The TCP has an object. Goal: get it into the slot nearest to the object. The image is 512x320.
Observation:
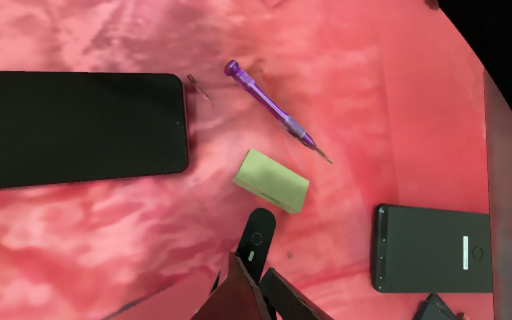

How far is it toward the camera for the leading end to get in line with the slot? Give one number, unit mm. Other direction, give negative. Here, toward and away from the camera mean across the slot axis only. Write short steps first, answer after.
Leading end at [266, 209], slot at [273, 199]
Gap along the axis ≈ 10.9 mm
Pushed straight in, it lands at [272, 193]
Its miss has a component of 5.0 px toward the camera
Scale that way ≈ 0.55 px/mm
Offset = 5.0 / 0.55 = 9.1 mm
Answer: -9.1
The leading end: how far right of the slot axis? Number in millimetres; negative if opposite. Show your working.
Leading end at [266, 209], slot at [273, 199]
Gap along the axis ≈ 10.9 mm
Pushed straight in, it lands at [272, 193]
Its miss has a component of 2.4 px left
Scale that way ≈ 1.53 px/mm
Offset = 2.4 / 1.53 = 1.6 mm
Answer: -1.6
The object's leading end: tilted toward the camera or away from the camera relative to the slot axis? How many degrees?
Toward, 2°
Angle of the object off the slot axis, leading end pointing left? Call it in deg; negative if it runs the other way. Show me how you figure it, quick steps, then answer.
Leading end at [266, 209]
30 mm back along its center line: [248, 262]
If it were straight, that would be at [246, 261]
The difference has a component of 2.4 px right
At about 1.92 px/mm, that's 2.4 / 1.92 = 1.2 mm
Its tail end leans asin(1.2 / 30) = 2° that way, so its leading end points left
Answer: 2
